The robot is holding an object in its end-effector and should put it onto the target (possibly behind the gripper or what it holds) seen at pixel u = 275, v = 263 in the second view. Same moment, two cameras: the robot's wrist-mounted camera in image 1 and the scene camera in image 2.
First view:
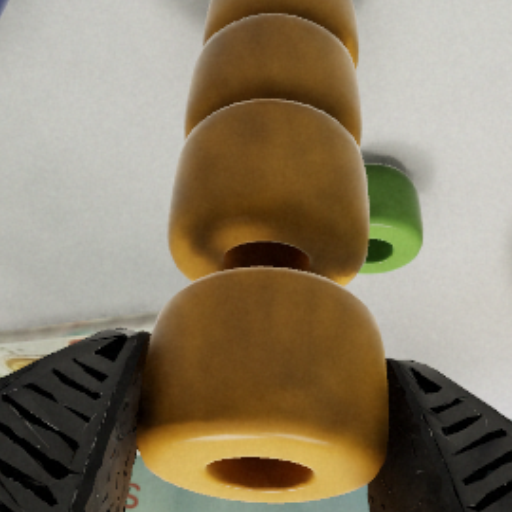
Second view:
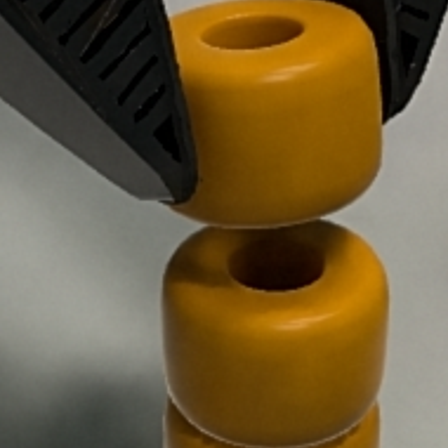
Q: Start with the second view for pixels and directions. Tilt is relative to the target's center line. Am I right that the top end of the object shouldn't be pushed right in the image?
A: No

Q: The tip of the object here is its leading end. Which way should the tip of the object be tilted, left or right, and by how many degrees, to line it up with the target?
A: Left, 5.6 degrees

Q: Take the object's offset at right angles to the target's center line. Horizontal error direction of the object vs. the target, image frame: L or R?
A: L

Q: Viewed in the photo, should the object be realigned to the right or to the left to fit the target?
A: Right

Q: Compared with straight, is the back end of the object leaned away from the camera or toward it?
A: Away from the camera

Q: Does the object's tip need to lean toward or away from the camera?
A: It needs to lean away from the camera.

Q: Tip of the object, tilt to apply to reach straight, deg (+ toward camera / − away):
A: -5.6°

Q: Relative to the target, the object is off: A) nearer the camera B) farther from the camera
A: B
